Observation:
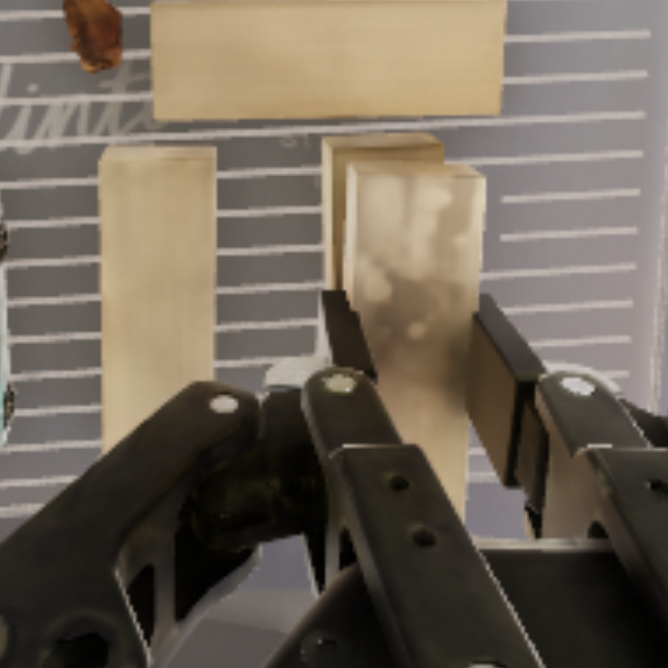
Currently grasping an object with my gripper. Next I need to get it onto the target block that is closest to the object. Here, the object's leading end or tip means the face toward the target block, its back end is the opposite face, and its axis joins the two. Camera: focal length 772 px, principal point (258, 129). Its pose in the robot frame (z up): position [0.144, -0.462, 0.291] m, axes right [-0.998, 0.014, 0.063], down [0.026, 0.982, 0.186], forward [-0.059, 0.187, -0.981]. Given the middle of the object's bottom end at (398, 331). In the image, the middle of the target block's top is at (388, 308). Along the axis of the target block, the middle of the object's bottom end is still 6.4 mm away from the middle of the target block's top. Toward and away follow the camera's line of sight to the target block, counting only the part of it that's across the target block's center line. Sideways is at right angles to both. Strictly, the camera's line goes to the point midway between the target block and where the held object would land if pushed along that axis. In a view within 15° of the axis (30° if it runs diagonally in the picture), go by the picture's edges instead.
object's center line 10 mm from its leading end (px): (408, 350)
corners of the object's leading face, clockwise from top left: (347, 160), (465, 162), (445, 491), (334, 489)
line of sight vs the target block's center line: 27.0°
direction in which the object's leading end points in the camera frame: [-0.02, -0.13, 0.99]
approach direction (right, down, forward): [-0.06, -0.19, 0.98]
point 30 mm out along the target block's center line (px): (425, 374)
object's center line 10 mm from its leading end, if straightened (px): (409, 352)
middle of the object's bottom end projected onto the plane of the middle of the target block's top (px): (391, 318)

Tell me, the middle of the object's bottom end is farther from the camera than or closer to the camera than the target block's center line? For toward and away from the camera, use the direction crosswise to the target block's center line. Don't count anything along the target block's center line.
farther

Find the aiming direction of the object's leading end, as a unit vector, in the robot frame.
[-0.04, 0.05, -1.00]

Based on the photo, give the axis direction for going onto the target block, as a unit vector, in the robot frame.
[0.00, 0.00, -1.00]

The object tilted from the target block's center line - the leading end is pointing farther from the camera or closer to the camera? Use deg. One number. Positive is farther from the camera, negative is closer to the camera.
3.8

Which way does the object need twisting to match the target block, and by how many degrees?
Counterclockwise, 3.5°

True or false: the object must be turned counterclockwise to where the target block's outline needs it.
True
